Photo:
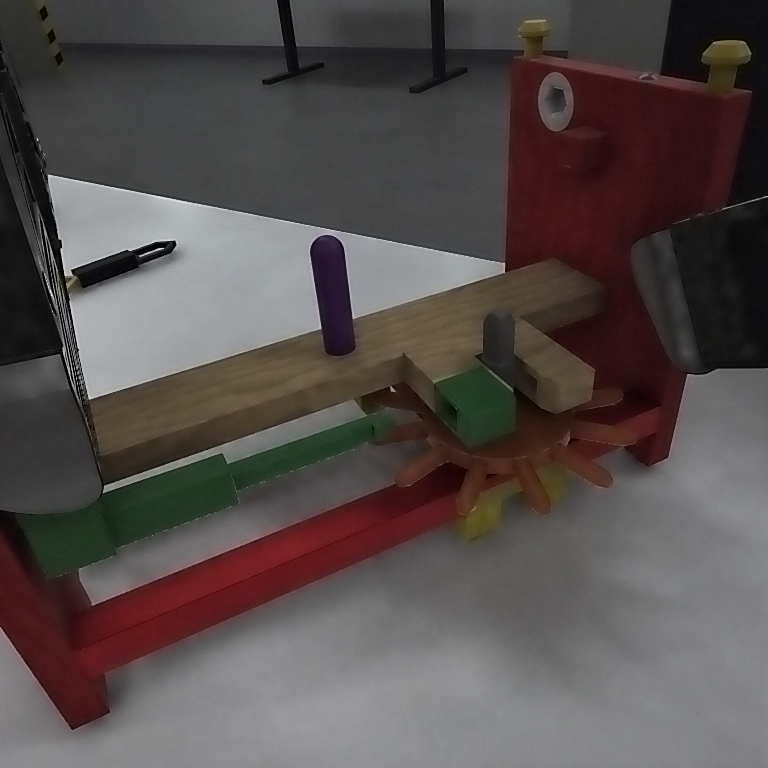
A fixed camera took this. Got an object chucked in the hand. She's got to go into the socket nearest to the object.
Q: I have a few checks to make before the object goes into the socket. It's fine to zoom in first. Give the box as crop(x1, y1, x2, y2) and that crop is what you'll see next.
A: crop(220, 270, 480, 530)
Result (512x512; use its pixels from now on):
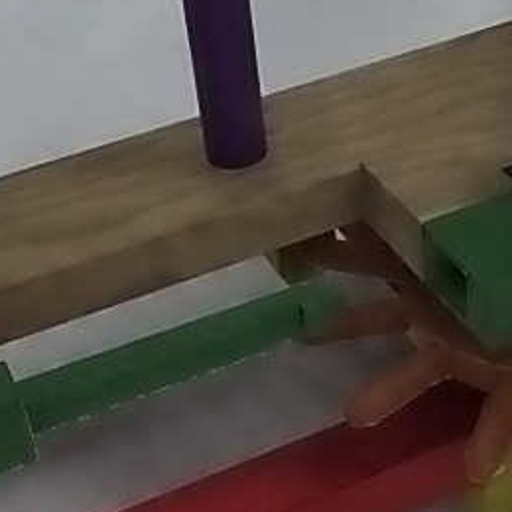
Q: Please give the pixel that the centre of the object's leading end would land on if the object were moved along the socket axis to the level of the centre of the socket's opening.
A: [445, 256]
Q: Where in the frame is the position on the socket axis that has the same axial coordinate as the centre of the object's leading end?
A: [347, 321]
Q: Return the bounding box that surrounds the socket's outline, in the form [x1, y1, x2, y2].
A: [435, 249, 465, 313]
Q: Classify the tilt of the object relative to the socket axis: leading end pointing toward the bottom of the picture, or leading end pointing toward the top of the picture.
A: Down
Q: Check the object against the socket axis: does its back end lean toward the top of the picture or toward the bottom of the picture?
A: Up
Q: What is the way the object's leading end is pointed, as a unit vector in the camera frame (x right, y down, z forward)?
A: [0.90, -0.30, 0.30]
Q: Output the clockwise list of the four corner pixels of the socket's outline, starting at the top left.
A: [435, 249], [463, 277], [465, 313], [437, 284]
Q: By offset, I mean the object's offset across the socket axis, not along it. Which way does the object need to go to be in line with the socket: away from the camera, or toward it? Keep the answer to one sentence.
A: It needs to go away from the camera.
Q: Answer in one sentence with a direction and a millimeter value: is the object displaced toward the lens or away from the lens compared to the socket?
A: It is displaced 1.4 mm toward the lens.
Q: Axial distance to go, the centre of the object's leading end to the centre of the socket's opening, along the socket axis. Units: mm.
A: 13.2 mm
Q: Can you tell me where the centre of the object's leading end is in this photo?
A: [342, 296]
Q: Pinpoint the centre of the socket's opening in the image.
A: [450, 281]
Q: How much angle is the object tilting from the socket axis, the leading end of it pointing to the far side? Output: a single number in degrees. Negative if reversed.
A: -0.4
